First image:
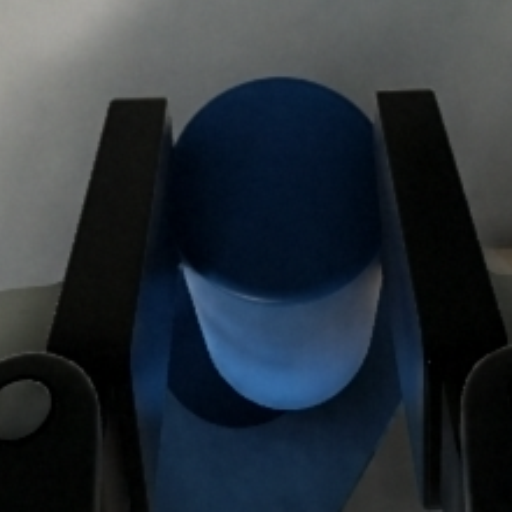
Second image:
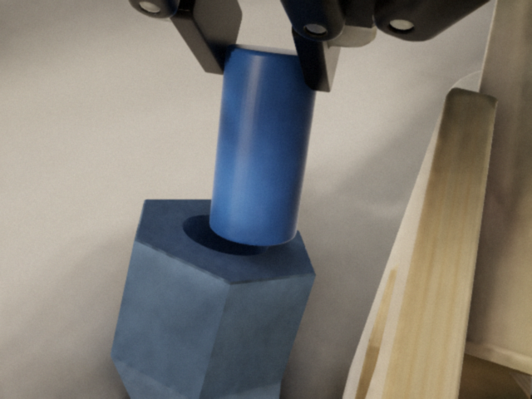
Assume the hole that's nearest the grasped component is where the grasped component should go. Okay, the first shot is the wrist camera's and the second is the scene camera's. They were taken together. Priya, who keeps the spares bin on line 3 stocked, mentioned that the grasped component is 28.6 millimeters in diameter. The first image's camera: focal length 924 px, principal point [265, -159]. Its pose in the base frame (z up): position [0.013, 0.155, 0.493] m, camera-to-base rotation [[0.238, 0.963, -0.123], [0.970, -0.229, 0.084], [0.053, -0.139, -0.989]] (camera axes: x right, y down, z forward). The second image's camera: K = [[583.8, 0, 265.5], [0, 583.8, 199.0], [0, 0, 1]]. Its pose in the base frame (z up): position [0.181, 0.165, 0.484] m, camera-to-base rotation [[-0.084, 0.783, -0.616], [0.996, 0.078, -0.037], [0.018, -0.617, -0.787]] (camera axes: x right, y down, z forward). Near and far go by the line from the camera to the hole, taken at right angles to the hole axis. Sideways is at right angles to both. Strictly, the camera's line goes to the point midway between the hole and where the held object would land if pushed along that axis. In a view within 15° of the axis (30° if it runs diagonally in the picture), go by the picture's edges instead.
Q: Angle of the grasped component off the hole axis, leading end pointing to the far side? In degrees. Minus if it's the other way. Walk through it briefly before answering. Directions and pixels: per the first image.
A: Leading end at [287, 314]
50 mm back along its center line: [280, 201]
If it were straight, that would be at [336, 197]
The difference has a component of 24.3 px to the near side
At about 7.52 px/mm, that's 24.3 / 7.52 = 3.2 mm
Its tail end leans asin(3.2 / 50) = 4° that way, so its leading end points to the far side
Final answer: +4

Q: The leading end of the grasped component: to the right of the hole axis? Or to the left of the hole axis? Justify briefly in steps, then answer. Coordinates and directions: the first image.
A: Leading end at [287, 314], hole at [238, 328]
Gap along the axis ≈ 4.2 mm
Pushed straight in, it lands at [284, 321]
Its miss has a component of 41.3 px right
Scale that way ≈ 5.94 px/mm
Offset = 41.3 / 5.94 = 7.0 mm
Final answer: right

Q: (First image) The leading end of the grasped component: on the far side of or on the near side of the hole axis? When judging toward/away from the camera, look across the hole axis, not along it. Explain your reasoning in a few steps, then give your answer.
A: The first image: leading end at [287, 314], hole at [238, 328]
The second image: leading end at [252, 229], hole at [226, 234]
Let g be the gap along the axis, d the offset away from the first image's camera, and s the offset to the right in the first image
s ≈ 6.9 mm
In the first image it looks 4.6 mm out along the axis: 0.27 g + 0.96 d - 0.07 s = 4.6
In the second image it looks 3.5 mm out along the axis: 0.92 g + 0.32 d - 0.23 s = 3.5
Solving: g = 4.1 mm, d = 4.1 mm
Final answer: far side

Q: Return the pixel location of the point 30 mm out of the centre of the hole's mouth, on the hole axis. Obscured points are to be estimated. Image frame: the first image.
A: [256, 268]

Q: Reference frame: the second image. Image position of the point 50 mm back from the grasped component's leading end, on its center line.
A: [270, 75]

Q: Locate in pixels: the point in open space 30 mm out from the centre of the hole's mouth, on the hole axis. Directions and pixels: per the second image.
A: [248, 148]

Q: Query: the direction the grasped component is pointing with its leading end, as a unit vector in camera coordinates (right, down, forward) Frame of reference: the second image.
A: [-0.12, 0.94, 0.31]

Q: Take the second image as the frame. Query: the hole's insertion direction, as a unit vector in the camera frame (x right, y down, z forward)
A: [-0.26, 0.91, 0.32]

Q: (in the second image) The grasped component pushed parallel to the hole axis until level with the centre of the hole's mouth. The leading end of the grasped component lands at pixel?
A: [249, 241]
